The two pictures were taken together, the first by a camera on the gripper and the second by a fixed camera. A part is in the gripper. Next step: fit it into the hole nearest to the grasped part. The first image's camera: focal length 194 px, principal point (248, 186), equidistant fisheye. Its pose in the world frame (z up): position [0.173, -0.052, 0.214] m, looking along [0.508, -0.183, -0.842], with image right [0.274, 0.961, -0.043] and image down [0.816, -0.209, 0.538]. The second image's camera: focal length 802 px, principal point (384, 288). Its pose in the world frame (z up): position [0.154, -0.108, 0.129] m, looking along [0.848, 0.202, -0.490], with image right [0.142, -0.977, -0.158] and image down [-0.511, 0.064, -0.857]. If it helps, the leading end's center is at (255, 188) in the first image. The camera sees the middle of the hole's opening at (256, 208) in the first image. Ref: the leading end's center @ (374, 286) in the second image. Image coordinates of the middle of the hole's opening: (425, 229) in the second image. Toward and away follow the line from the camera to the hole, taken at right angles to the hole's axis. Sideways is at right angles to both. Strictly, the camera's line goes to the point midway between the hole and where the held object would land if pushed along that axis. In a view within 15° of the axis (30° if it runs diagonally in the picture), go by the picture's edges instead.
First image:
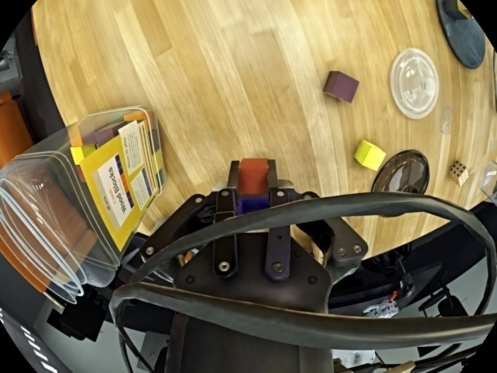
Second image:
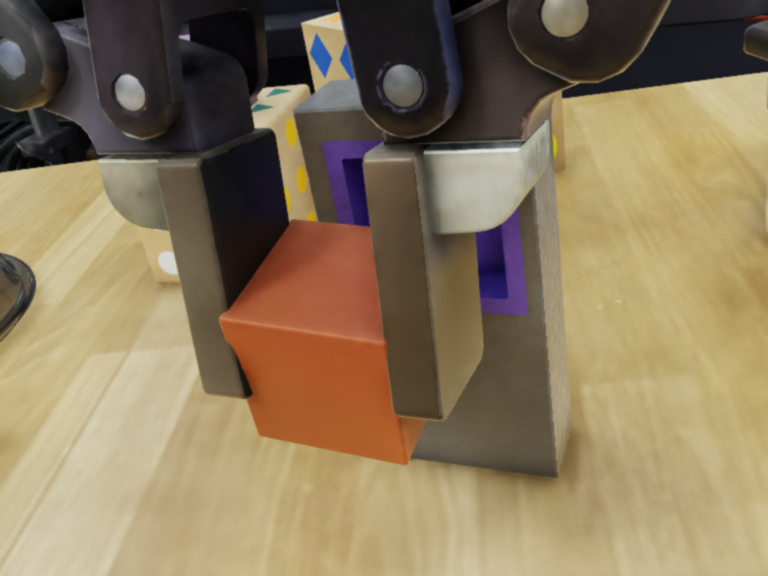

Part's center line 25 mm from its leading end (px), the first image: (254, 162)
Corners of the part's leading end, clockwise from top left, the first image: (243, 182), (269, 182), (268, 194), (239, 194)
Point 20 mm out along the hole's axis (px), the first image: (255, 192)
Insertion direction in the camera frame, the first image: [0.06, 0.84, 0.54]
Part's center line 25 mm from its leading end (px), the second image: (315, 394)
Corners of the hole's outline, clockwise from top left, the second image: (341, 158), (493, 155), (508, 299), (368, 292)
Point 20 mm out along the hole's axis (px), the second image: (389, 281)
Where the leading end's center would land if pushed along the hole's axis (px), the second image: (423, 217)
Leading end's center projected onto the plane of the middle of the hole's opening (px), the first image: (256, 210)
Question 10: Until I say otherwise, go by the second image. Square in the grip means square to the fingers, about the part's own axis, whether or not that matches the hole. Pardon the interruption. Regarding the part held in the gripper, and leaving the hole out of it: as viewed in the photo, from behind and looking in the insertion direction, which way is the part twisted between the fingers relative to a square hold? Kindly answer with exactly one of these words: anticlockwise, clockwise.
clockwise
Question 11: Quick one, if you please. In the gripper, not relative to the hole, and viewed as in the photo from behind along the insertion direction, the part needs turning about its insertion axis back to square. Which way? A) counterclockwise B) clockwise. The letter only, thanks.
A
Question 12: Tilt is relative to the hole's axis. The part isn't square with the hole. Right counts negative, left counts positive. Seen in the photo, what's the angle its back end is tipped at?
-4.7°
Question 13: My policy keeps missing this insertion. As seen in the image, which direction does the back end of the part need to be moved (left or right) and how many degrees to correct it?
Left, 4.7 degrees
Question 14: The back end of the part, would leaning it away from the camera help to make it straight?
No
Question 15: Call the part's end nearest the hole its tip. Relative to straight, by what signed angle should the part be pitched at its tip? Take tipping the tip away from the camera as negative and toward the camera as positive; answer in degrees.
-6.4°
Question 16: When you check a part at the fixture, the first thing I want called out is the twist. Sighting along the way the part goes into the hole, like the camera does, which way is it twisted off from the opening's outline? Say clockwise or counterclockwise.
clockwise
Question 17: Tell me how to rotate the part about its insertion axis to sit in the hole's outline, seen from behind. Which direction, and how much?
Counterclockwise, 5.2 degrees
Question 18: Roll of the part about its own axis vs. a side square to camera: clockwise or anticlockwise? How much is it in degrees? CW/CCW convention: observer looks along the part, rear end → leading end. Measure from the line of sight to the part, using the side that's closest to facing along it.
Anticlockwise, 29.4°
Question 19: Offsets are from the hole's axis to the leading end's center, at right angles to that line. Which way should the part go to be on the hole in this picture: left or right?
right
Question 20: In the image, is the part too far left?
Yes
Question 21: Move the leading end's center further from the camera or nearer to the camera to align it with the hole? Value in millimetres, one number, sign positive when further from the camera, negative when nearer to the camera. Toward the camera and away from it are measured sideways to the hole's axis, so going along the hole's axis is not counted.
2
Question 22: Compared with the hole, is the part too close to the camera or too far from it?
Too close
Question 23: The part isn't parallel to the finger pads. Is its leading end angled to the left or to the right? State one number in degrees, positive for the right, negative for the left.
0.3
